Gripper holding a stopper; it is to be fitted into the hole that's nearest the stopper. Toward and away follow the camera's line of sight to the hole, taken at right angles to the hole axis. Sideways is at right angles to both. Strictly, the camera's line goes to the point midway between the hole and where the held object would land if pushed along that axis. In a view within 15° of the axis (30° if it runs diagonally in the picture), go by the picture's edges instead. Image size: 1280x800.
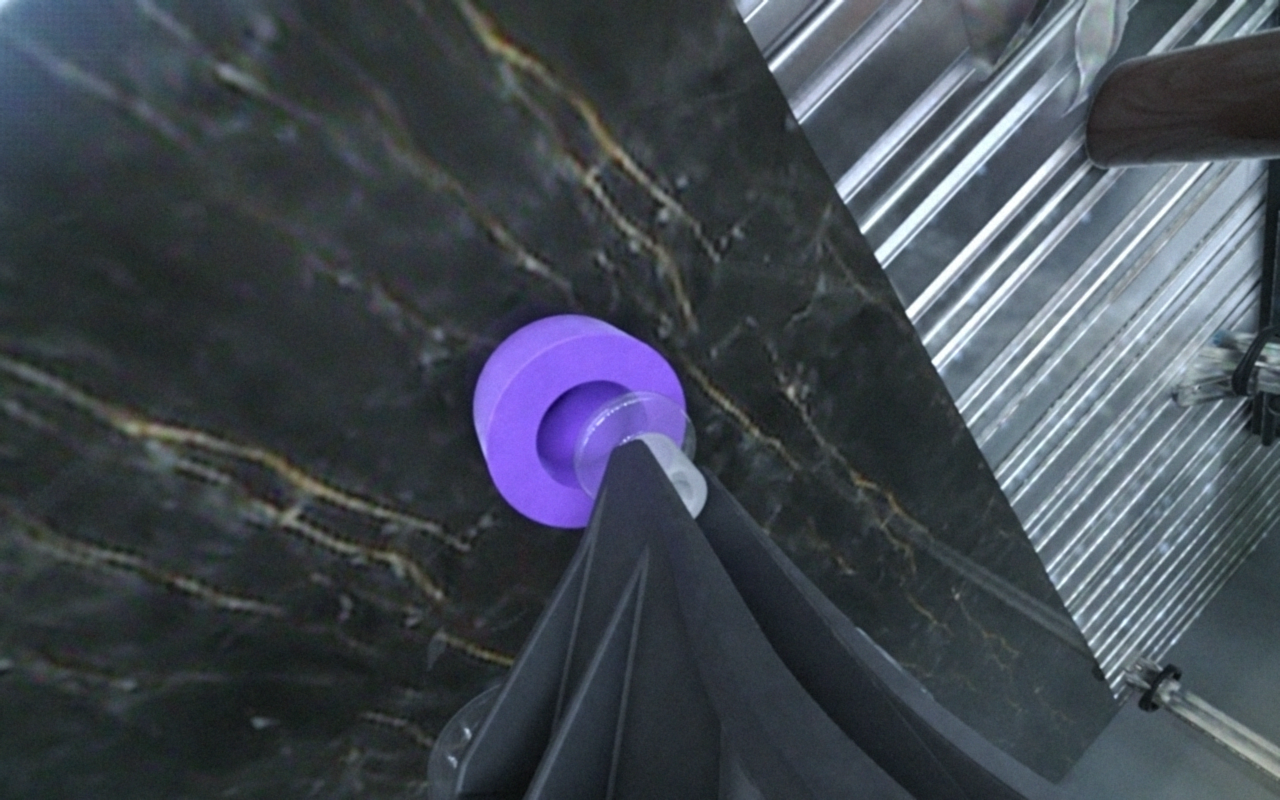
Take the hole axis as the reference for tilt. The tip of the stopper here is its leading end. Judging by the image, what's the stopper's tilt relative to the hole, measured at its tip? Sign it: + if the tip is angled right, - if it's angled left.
3.1°
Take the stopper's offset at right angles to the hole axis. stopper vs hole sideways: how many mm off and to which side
6.3 mm, right
